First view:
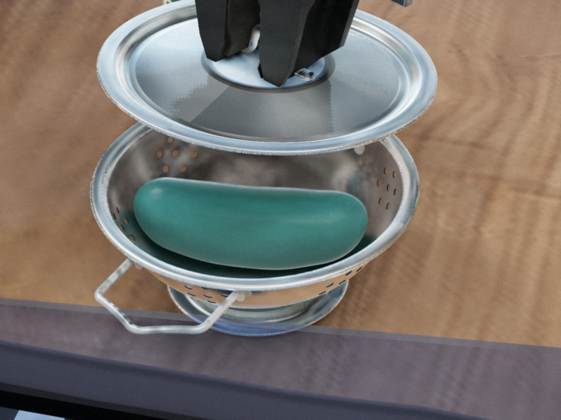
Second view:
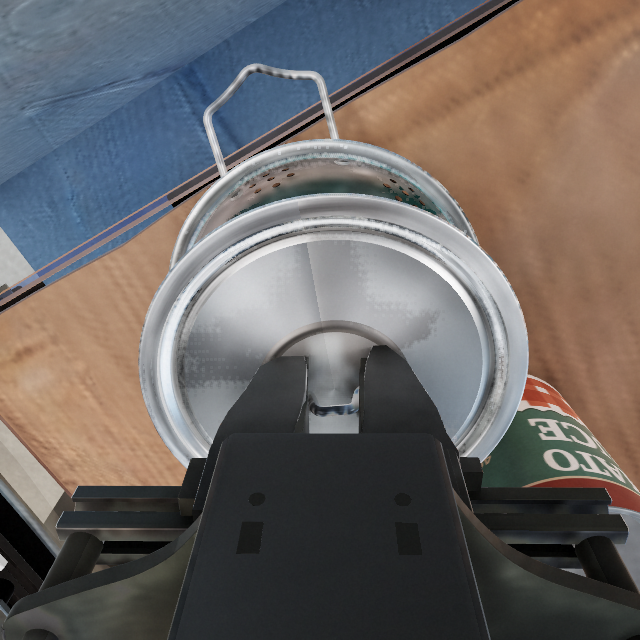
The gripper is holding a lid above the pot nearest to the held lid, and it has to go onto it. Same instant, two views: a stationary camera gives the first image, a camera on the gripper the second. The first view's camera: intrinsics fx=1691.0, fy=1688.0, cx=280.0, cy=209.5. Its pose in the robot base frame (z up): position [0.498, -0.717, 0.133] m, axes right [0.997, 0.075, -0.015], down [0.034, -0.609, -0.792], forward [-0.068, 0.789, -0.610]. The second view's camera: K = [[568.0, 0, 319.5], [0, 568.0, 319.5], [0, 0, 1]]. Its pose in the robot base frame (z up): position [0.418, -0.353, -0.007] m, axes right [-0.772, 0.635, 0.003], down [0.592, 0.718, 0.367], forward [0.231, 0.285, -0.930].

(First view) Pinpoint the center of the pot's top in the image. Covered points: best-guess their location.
(254, 180)

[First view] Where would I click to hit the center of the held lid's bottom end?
(267, 73)

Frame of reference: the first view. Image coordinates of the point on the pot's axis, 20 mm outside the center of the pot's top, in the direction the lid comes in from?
(253, 126)

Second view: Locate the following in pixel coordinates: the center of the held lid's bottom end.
(333, 378)

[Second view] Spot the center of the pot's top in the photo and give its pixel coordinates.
(326, 306)

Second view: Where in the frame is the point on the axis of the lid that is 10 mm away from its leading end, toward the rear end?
(335, 401)

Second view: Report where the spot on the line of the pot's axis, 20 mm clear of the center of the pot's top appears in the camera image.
(327, 330)

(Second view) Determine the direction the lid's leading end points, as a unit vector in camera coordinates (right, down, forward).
[-0.02, -0.47, 0.88]

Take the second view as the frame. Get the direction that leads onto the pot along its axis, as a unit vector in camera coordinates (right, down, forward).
[0.00, -0.37, 0.93]

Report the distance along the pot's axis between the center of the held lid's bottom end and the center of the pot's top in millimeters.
34.5 mm

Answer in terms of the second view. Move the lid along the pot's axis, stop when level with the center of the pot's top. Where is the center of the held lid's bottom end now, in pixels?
(331, 329)

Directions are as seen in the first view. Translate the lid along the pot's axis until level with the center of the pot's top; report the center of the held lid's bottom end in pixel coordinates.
(269, 167)

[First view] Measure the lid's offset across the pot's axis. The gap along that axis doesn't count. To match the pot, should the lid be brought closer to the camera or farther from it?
Closer

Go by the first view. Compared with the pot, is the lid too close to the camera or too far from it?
Too far

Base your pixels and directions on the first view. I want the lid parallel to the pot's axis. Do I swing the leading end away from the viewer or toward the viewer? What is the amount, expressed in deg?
5.2 degrees away

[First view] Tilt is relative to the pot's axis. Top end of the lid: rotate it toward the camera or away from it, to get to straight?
Toward

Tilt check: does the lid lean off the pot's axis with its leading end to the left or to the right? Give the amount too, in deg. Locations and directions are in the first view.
4.1 degrees left
